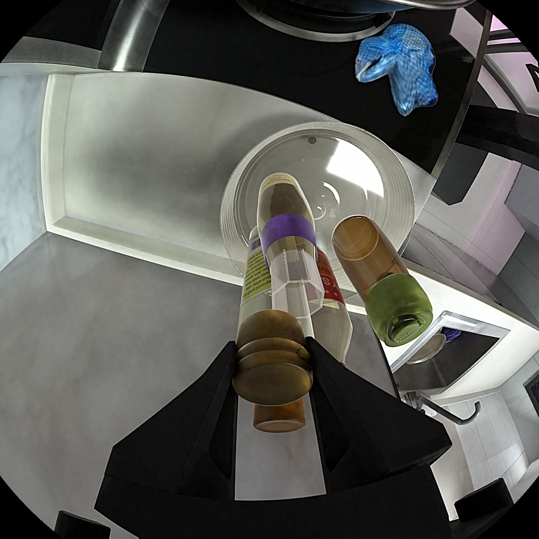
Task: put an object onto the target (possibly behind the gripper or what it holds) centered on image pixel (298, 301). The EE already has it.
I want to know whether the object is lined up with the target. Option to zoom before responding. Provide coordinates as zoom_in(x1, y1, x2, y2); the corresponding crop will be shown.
zoom_in(180, 270, 370, 460)
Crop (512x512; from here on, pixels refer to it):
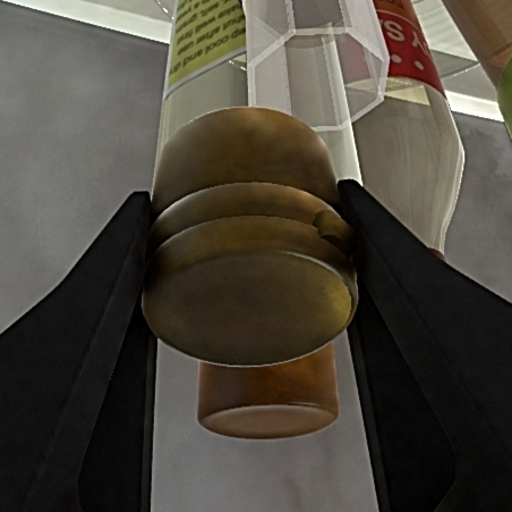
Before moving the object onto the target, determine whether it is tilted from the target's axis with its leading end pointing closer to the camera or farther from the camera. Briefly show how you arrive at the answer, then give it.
If it were straight, the object would be seen about 51° from end-on
It's seen about 42° from end-on
Its back end leans 51 - 42 = 9° closer to the camera, so its leading end points farther from the camera
So: Farther
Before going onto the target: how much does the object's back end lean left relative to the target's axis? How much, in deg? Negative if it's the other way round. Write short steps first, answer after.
Leading end at (244, 175)
30 mm back along its center line: (250, 300)
If it were straight, that would be at (246, 316)
The difference has a component of 6.0 px right
At about 6.3 px/mm, that's 6.0 / 6.3 = 1.0 mm
Its back end leans asin(1.0 / 30) = 2° that way, so its leading end points left
So: -2
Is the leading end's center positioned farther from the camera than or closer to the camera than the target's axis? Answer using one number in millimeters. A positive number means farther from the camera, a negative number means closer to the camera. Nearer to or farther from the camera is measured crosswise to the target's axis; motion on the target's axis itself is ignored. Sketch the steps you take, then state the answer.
Leading end at (244, 175), target at (318, 83)
Gap along the axis ≈ 10.3 mm
Pushed straight on, it lands at (243, 136)
Its miss has a component of 46.6 px farther from the camera
Scale that way ≈ 3.58 px/mm
Offset = 46.6 / 3.58 = 13.0 mm
So: +13.0
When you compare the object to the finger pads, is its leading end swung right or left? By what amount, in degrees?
1° right
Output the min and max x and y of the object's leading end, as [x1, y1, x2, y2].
[156, 104, 332, 235]
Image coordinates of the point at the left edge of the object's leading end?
(156, 182)
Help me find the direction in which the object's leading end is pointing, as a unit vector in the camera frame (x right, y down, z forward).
[-0.03, -0.43, 0.90]
